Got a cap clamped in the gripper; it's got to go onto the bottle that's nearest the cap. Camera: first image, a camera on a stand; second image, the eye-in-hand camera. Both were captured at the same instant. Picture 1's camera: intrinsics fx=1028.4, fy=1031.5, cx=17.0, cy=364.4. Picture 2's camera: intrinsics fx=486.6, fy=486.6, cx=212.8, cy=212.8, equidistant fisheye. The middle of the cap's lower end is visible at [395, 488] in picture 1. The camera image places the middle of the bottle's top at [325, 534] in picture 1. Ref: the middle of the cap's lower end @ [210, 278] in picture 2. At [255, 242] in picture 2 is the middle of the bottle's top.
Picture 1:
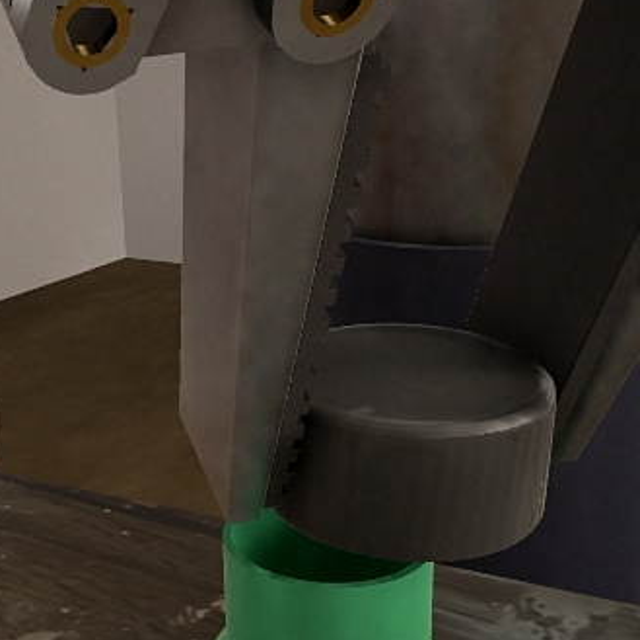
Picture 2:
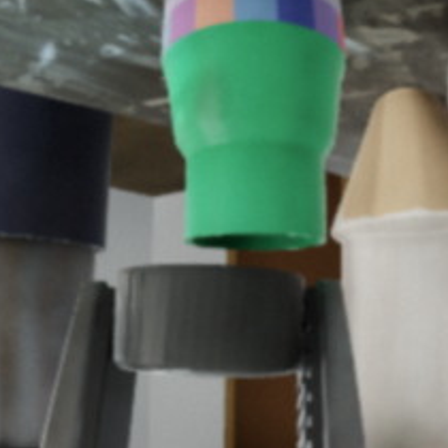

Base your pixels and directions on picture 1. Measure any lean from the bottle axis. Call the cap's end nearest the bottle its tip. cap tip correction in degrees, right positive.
2
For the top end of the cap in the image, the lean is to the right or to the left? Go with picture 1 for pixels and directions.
right
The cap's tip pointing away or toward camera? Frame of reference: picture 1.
away
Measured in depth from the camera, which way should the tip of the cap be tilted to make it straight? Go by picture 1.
Toward the camera
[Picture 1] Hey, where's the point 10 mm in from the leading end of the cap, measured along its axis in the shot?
[400, 421]
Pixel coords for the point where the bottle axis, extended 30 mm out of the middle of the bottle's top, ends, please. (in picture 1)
[324, 327]
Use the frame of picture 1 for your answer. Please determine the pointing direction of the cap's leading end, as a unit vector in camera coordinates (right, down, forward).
[0.08, 0.92, 0.38]
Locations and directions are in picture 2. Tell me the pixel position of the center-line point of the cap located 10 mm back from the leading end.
[209, 330]
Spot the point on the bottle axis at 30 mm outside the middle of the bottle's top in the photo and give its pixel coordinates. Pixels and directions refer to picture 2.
[253, 394]
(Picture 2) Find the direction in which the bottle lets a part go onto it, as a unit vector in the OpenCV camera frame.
[0.01, -0.98, 0.18]
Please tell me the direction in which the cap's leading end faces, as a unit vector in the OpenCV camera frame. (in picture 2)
[0.03, -0.97, 0.25]
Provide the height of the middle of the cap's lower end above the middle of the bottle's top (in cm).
0.72
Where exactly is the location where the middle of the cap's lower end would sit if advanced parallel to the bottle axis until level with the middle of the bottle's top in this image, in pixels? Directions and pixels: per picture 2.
[211, 240]
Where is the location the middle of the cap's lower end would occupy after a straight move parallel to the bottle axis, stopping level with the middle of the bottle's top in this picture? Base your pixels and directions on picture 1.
[394, 536]
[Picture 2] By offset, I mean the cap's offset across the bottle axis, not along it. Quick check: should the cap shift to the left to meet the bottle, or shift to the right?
It should shift to the right.
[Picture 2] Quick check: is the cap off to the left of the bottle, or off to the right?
It's off to the left.
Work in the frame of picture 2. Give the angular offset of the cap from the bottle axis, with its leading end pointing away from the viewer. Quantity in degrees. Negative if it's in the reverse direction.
4
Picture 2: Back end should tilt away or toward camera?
away
